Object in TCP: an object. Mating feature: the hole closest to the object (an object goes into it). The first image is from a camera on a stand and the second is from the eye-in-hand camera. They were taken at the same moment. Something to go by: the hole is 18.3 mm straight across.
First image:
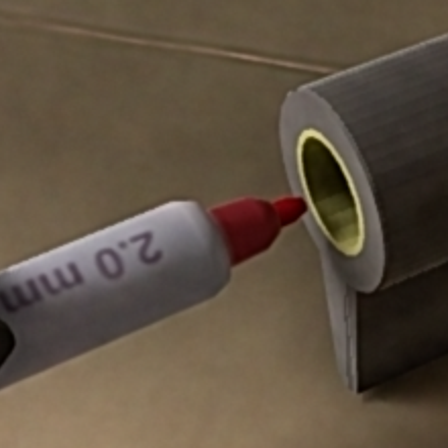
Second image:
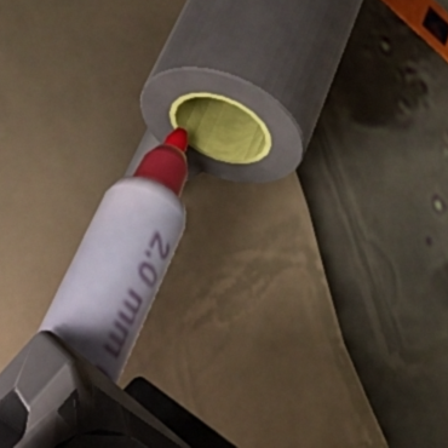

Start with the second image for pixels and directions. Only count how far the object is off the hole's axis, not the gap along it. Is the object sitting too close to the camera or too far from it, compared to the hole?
Too far
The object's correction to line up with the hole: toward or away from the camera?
Toward
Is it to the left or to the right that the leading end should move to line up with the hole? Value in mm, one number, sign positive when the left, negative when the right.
-6
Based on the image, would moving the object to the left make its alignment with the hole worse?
Yes
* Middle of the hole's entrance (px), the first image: (329, 193)
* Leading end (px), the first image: (306, 202)
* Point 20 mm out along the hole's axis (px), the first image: (212, 239)
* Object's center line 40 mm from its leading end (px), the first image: (71, 301)
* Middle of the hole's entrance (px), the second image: (219, 129)
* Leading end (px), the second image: (182, 129)
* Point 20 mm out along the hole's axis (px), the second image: (183, 211)
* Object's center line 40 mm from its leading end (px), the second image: (102, 304)
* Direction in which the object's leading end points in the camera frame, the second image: [0.39, -0.73, 0.56]
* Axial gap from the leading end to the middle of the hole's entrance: 2 mm
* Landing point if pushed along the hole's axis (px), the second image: (185, 123)
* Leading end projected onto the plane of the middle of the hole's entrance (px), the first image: (315, 199)
